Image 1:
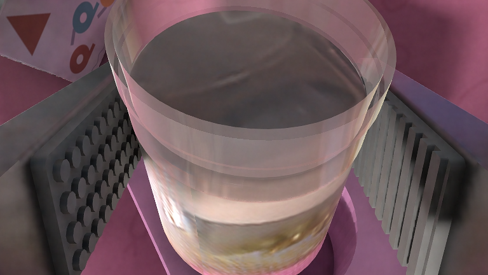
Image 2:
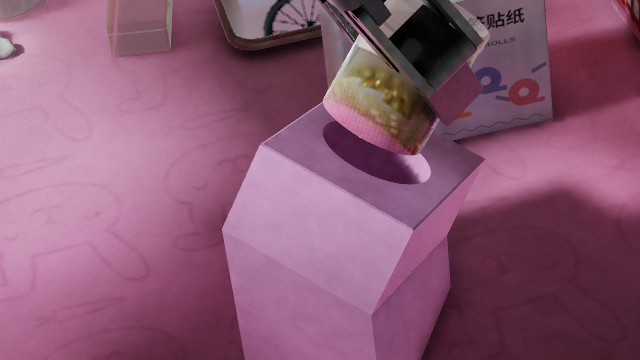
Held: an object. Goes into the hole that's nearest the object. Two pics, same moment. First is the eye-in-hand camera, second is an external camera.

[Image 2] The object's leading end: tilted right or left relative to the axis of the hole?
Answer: Left

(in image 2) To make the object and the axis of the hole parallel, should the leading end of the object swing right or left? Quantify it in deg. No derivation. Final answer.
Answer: Right, 4 deg

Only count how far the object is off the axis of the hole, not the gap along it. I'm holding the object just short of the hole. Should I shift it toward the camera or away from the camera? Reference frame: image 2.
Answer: I should shift it toward the camera.

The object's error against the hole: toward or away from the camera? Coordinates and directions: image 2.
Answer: Away

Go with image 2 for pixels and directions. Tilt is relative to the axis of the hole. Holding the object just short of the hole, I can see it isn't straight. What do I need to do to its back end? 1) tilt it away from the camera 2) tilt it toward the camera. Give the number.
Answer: 2

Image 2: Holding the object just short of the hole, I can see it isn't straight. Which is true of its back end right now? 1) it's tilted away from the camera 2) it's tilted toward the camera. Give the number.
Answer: 1
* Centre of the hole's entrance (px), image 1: (272, 211)
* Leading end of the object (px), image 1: (242, 199)
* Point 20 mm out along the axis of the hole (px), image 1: (278, 182)
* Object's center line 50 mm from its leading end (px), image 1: (246, 75)
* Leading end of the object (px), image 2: (371, 126)
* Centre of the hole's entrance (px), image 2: (376, 151)
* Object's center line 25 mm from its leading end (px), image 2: (397, 79)
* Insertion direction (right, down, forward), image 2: [-0.39, 0.83, 0.39]
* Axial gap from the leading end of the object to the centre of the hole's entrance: 7.5 mm
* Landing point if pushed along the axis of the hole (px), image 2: (365, 140)
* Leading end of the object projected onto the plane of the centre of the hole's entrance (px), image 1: (242, 209)
